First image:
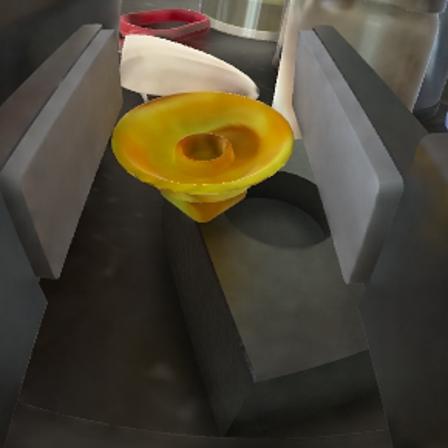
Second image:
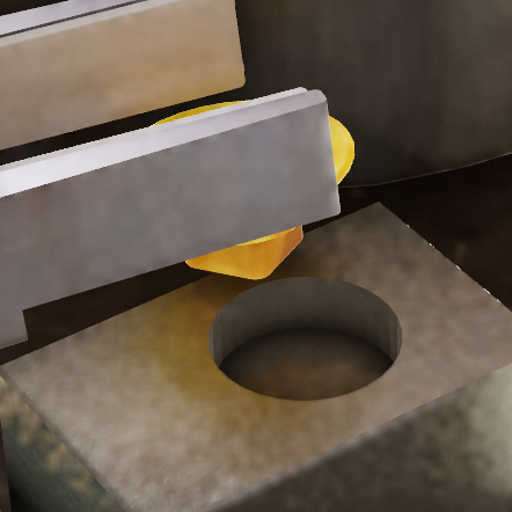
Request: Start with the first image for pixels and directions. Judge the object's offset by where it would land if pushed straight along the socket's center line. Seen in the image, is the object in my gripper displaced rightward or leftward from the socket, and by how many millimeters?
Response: Leftward, 17.9 mm

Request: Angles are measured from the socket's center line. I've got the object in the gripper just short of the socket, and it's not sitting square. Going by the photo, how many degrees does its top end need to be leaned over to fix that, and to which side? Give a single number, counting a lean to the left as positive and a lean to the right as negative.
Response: -7°

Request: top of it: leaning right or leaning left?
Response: left

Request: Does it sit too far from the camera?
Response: No.

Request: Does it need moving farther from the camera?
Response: Yes.

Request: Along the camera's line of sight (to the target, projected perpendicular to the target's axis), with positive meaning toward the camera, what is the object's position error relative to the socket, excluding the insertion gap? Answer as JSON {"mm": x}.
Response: {"mm": 7.2}

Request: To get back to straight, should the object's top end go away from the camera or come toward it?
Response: Away

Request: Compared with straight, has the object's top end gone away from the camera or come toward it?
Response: Toward

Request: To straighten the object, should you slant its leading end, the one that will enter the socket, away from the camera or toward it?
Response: toward
